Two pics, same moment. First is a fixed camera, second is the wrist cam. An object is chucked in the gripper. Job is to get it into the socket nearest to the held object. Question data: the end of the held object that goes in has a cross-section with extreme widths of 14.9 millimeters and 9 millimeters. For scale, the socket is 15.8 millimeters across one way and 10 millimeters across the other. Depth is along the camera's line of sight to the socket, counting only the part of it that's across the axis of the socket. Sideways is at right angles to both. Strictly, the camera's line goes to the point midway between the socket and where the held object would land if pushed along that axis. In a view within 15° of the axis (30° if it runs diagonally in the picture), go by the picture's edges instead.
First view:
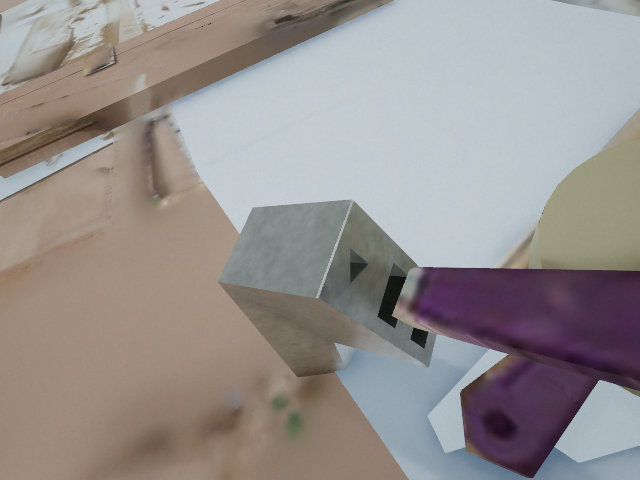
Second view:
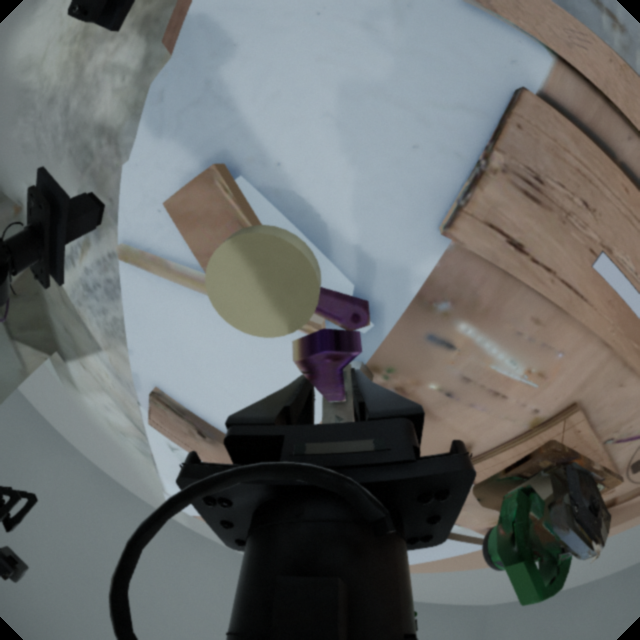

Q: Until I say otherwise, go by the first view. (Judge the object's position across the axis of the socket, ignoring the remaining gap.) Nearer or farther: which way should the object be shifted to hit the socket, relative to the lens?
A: Farther
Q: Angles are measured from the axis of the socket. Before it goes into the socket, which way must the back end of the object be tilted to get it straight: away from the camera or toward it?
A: The back end must be tilted 12.8° away from the camera.
